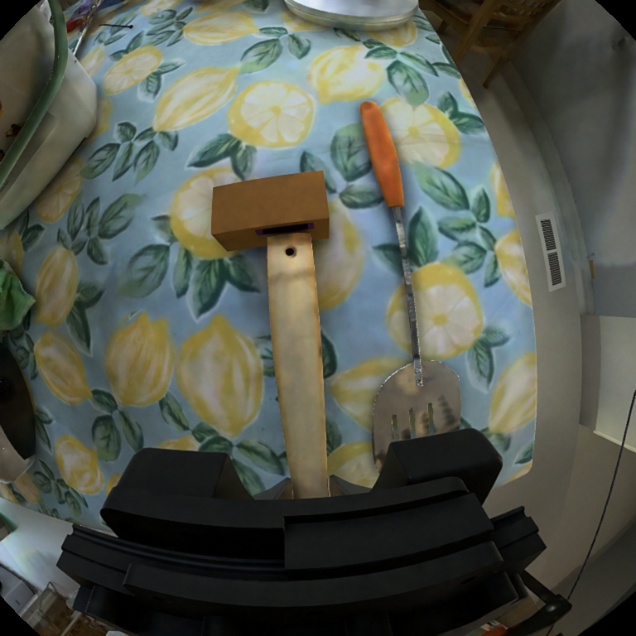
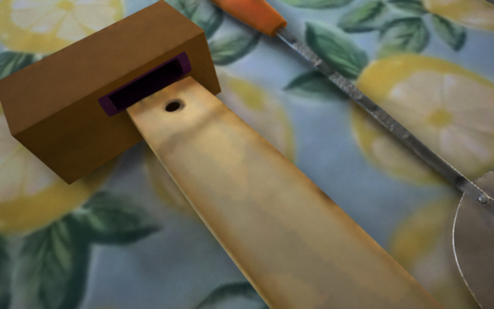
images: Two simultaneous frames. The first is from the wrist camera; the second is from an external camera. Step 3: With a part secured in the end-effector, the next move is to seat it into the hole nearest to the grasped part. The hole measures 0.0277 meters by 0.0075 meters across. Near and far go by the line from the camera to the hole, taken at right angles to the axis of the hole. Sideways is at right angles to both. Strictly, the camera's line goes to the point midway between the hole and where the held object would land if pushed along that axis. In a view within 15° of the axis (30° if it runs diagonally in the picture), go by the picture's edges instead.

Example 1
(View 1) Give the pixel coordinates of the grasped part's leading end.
(288, 235)
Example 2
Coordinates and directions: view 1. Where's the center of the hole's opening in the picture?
(284, 229)
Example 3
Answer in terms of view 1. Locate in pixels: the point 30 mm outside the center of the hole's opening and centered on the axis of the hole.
(288, 277)
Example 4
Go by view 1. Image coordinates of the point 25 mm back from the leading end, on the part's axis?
(290, 273)
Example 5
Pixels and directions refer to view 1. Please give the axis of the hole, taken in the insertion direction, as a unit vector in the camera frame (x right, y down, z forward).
[-0.10, -0.98, 0.14]
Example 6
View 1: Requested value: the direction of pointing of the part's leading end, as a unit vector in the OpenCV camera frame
[-0.10, -0.97, 0.22]
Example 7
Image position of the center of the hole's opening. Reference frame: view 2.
(148, 84)
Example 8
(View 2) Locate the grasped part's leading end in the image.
(158, 97)
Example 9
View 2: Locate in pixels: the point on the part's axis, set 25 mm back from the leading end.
(191, 131)
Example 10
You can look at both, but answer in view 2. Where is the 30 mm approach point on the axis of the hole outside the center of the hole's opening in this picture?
(189, 131)
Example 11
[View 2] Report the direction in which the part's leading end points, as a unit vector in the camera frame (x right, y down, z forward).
[-0.58, -0.54, 0.61]
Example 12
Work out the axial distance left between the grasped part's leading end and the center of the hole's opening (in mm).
1.3
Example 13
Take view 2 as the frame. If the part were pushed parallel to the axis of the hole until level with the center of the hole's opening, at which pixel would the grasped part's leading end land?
(157, 95)
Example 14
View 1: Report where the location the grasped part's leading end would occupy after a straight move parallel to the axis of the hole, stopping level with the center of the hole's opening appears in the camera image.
(287, 233)
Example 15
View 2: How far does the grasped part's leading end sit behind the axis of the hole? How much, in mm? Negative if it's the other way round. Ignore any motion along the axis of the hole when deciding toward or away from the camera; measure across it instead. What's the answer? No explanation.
6.2
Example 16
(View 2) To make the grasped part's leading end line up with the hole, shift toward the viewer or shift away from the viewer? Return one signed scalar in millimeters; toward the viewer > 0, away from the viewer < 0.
6.2
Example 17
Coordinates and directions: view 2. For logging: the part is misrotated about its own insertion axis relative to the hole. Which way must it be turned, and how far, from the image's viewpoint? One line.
counterclockwise 3 degrees
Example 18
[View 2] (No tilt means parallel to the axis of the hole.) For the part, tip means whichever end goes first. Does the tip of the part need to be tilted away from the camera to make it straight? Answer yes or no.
no
